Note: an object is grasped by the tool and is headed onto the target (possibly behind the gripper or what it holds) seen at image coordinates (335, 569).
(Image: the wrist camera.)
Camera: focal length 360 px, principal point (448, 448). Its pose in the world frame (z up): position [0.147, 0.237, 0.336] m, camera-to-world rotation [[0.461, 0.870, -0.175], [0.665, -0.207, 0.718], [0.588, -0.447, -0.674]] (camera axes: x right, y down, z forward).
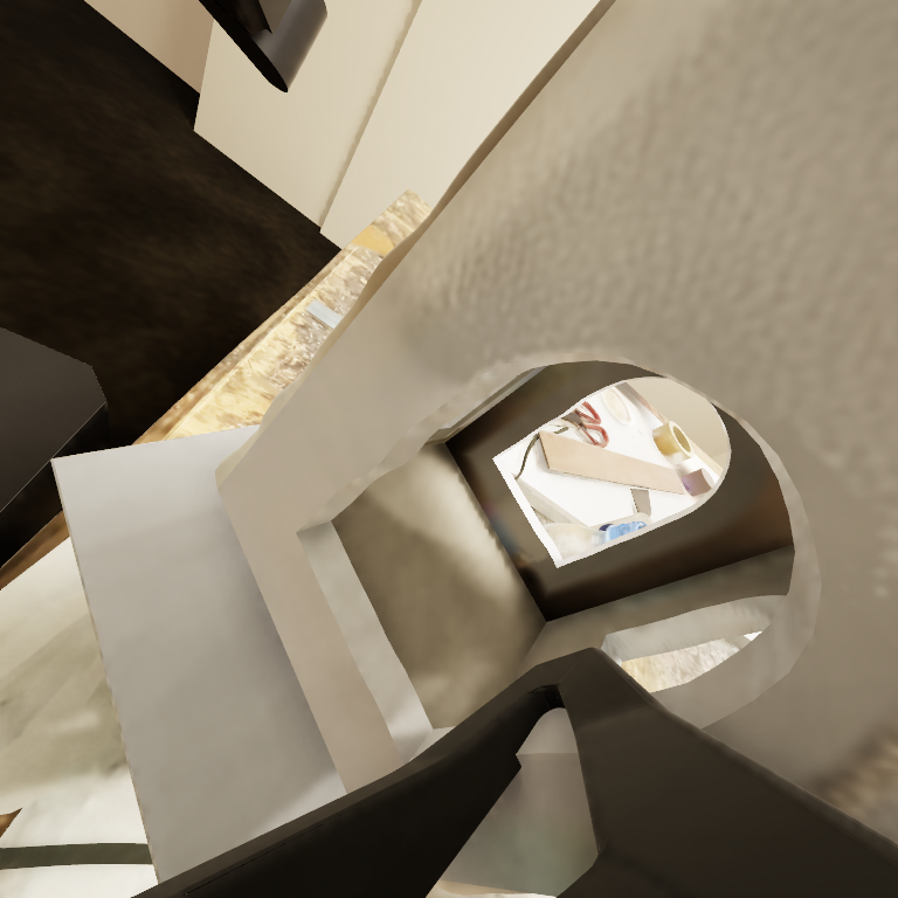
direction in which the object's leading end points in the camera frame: [-0.70, 0.50, 0.51]
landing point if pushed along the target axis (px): (391, 584)
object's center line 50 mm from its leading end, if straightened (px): (539, 525)

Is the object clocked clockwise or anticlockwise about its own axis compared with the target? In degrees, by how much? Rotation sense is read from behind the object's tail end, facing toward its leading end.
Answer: anticlockwise, 0.8°

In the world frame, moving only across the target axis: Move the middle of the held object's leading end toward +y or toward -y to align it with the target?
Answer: -y

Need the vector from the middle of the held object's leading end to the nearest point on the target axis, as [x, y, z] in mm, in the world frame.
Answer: [-14.8, -17.8, 0.0]

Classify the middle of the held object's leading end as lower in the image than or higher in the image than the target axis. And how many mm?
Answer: lower, 14 mm

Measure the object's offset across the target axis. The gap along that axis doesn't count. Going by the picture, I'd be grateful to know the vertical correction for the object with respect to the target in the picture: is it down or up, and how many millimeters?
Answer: Up, 14 mm

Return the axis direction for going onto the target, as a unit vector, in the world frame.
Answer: [0.00, 0.00, -1.00]

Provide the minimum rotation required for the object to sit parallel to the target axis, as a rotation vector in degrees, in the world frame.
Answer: [12, 2, 0]

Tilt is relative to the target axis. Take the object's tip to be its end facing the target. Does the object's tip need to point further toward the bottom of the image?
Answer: No

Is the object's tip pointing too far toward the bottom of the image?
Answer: Yes

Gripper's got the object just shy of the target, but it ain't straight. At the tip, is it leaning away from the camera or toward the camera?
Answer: Toward

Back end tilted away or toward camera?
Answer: away

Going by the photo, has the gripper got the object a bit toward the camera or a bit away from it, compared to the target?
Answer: A bit away from the camera, 19 mm.

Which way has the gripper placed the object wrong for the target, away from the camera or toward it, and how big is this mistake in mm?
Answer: Away from the camera, 19 mm.
